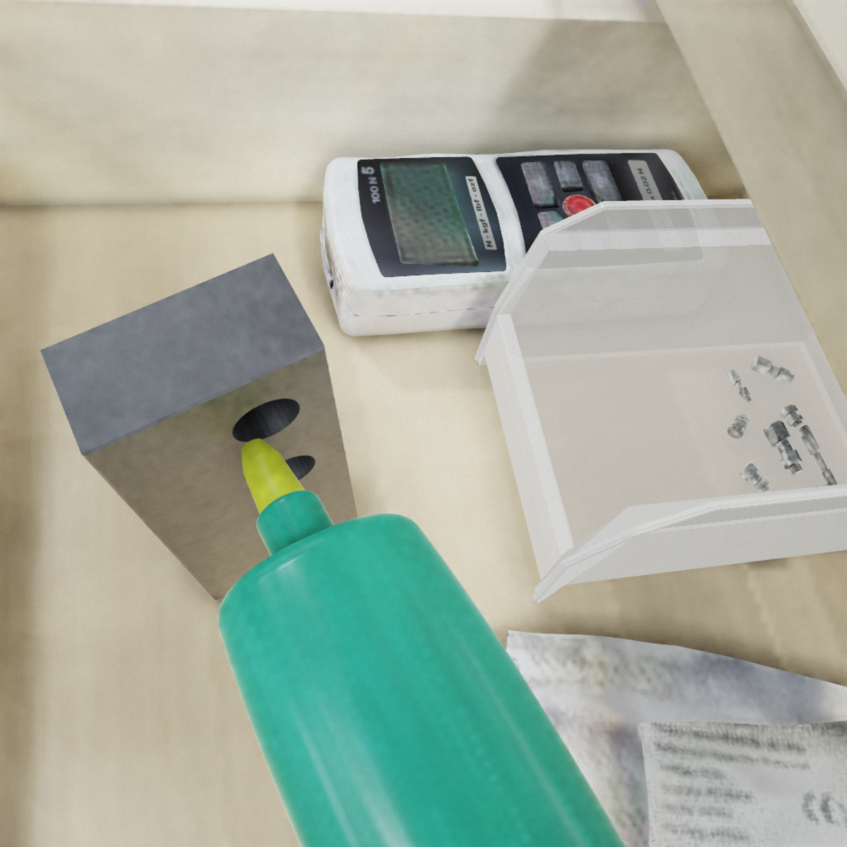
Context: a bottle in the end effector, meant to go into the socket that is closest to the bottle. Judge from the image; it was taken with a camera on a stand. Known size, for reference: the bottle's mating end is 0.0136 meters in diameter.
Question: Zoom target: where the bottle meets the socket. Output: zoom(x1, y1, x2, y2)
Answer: zoom(50, 330, 400, 680)
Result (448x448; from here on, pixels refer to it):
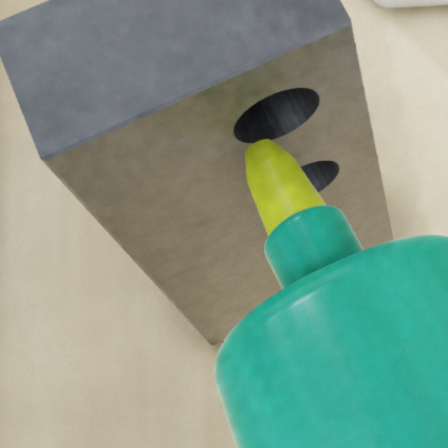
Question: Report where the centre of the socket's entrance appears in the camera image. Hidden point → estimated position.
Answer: [277, 116]
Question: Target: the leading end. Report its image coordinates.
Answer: [259, 148]
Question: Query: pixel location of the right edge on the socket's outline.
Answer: [319, 96]
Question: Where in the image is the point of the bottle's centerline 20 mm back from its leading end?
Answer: [311, 246]
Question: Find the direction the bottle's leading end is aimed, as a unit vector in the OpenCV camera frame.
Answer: [-0.49, -0.75, 0.44]
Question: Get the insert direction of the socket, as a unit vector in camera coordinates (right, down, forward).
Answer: [-0.47, -0.80, 0.37]
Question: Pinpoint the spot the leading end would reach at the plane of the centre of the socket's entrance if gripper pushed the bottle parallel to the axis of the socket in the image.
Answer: [252, 134]
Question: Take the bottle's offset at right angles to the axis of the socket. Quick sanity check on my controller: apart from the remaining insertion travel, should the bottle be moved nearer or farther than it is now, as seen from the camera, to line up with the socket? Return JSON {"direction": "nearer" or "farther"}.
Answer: {"direction": "nearer"}
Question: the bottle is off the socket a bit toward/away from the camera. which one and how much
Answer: away, 2 mm
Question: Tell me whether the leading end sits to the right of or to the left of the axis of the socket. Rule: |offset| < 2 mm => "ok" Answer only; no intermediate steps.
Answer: Left
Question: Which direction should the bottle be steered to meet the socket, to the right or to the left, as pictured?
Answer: It should be steered to the right.
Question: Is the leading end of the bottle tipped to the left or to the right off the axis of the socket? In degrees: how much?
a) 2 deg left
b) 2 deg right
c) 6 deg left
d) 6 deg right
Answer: a
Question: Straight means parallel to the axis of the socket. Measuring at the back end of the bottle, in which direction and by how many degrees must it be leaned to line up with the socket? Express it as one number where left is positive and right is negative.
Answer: +2°
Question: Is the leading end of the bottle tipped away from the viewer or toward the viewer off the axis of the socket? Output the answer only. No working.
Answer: Away
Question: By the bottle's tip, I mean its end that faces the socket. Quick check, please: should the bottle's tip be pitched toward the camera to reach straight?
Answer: Yes
